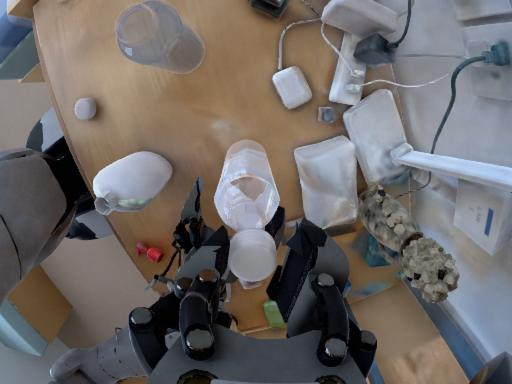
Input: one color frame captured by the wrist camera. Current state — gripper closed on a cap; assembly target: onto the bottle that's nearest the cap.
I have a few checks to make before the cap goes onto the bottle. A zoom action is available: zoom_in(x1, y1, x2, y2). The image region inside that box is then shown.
zoom_in(190, 160, 300, 270)
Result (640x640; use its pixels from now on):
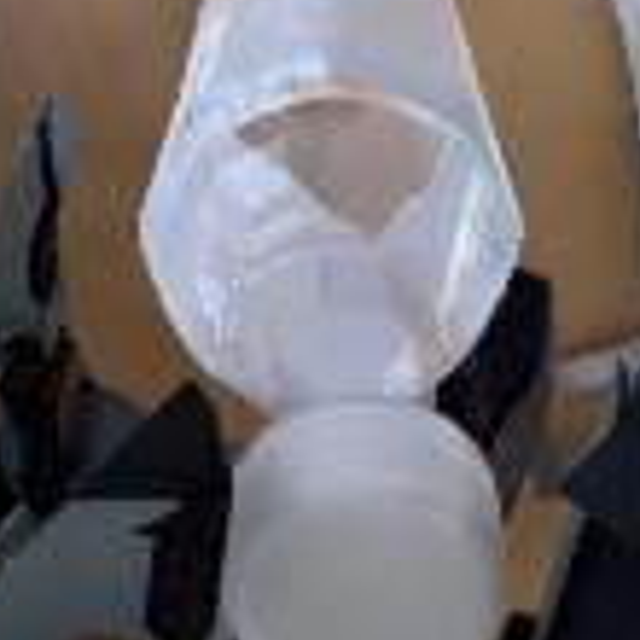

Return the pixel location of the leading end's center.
(361, 513)

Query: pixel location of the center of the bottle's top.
(352, 377)

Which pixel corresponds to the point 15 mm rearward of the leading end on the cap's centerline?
(364, 588)

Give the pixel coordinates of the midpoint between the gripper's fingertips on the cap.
(369, 475)

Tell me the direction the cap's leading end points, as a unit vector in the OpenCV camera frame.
[-0.03, -0.30, 0.95]

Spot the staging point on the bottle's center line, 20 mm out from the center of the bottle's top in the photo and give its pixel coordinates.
(356, 460)

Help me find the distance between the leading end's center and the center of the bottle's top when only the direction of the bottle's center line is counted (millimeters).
35 mm

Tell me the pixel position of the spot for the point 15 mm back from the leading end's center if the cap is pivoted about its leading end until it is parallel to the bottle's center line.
(366, 599)

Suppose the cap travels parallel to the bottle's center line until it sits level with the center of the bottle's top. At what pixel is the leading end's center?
(353, 356)

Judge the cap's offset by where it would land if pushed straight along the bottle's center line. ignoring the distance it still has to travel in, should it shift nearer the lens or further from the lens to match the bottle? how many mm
further from the lens, 3 mm

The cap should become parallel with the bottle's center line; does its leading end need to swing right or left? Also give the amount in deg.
left, 1°

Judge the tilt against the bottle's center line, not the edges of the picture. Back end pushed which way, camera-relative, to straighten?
Away from the camera.
